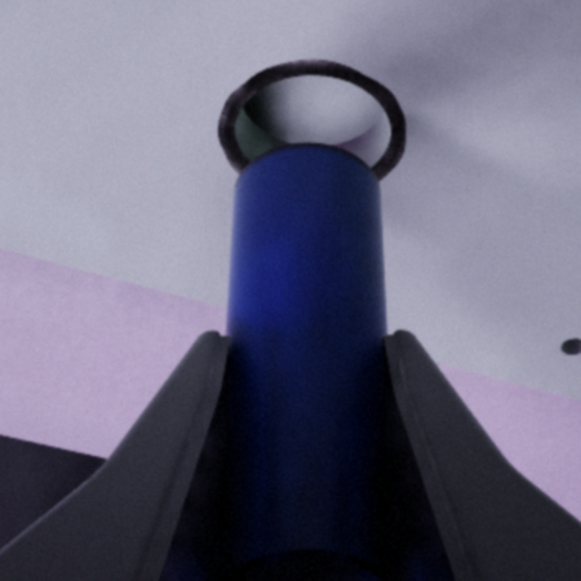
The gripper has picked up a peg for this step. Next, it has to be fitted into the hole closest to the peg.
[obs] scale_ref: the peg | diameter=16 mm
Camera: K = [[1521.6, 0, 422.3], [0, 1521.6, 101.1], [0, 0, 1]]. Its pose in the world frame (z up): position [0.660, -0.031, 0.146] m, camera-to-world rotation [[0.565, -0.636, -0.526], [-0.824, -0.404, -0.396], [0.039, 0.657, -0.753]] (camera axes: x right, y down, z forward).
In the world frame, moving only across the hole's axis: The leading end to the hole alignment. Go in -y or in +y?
-y

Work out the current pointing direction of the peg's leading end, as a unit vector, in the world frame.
[-0.01, 0.01, -1.00]

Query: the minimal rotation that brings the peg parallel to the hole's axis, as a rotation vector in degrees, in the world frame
[0, -1, 0]

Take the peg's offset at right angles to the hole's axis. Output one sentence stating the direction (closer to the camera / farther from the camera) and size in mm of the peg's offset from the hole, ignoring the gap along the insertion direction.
The peg is 2.9 mm closer to the camera.

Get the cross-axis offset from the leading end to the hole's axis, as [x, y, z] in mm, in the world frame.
[-2.3, -1.9, 0.0]

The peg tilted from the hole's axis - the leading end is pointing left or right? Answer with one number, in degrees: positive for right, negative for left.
-1
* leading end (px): (307, 193)
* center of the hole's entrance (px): (313, 134)
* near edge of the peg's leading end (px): (308, 139)
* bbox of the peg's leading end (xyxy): [233, 139, 380, 244]
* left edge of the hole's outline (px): (234, 133)
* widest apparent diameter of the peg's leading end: 147 px
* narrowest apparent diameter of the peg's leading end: 105 px
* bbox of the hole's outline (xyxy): [234, 75, 390, 190]
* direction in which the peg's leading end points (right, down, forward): [-0.05, -0.65, 0.76]
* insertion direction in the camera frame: [-0.04, -0.66, 0.75]
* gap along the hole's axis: 12.7 mm
